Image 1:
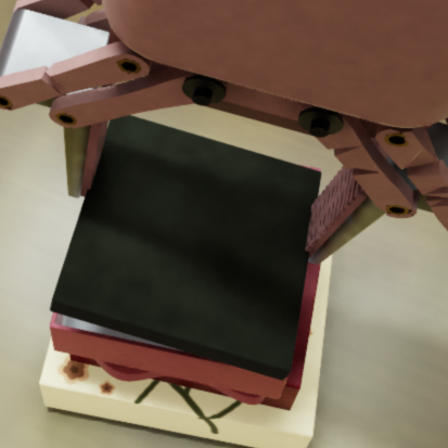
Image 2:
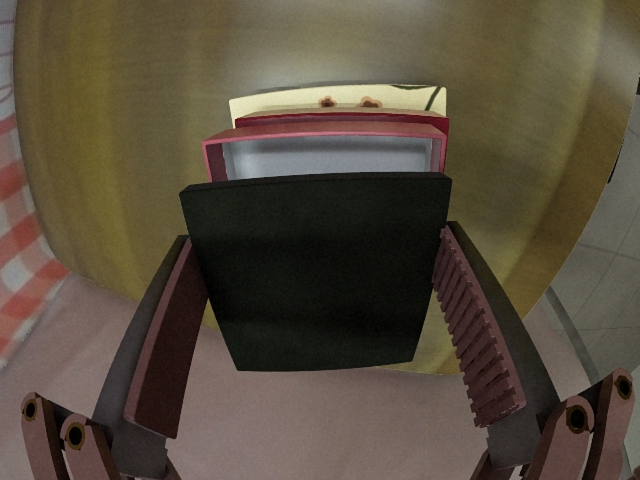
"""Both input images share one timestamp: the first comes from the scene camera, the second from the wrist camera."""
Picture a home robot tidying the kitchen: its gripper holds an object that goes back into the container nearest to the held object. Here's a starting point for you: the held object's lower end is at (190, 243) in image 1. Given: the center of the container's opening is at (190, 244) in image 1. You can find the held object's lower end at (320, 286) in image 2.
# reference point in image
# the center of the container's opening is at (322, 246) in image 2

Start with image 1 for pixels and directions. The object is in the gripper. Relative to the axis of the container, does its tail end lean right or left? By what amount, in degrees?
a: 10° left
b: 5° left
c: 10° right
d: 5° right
c
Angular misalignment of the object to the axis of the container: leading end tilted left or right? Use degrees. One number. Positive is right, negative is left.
-10
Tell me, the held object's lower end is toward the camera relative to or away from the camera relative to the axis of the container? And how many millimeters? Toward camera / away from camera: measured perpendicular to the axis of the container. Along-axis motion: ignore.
8 mm toward
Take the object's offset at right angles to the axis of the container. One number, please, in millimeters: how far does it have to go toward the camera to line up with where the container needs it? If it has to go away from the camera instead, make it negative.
-8 mm
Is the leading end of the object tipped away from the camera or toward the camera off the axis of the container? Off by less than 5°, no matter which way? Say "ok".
ok
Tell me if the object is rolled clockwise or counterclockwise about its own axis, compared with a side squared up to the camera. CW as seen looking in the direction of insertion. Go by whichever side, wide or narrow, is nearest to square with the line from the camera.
counterclockwise
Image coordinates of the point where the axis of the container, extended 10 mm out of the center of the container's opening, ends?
(192, 229)
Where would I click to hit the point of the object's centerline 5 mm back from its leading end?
(194, 235)
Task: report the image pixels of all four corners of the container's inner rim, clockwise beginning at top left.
(109, 133), (317, 170), (284, 373), (53, 324)
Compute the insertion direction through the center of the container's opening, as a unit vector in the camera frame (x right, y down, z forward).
[0.04, 0.48, 0.88]
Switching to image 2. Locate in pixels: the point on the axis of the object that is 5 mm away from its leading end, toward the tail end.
(321, 296)
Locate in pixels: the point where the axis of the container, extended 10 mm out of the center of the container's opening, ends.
(318, 262)
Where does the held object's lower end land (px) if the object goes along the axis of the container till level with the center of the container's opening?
(325, 262)
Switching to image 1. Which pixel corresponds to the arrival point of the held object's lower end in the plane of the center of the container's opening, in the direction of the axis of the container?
(188, 263)
